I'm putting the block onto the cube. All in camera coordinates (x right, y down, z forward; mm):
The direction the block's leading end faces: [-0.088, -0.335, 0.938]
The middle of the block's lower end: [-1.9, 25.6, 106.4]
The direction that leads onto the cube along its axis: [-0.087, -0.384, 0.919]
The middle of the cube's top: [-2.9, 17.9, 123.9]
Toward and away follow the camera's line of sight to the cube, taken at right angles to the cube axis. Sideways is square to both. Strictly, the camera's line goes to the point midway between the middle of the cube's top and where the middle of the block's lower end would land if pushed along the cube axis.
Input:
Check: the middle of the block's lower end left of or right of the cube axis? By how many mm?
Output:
Left, 0.6 mm
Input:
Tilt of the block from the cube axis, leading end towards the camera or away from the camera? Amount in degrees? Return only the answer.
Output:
Away, 3 deg
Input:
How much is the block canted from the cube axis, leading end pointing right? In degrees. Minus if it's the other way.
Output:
0
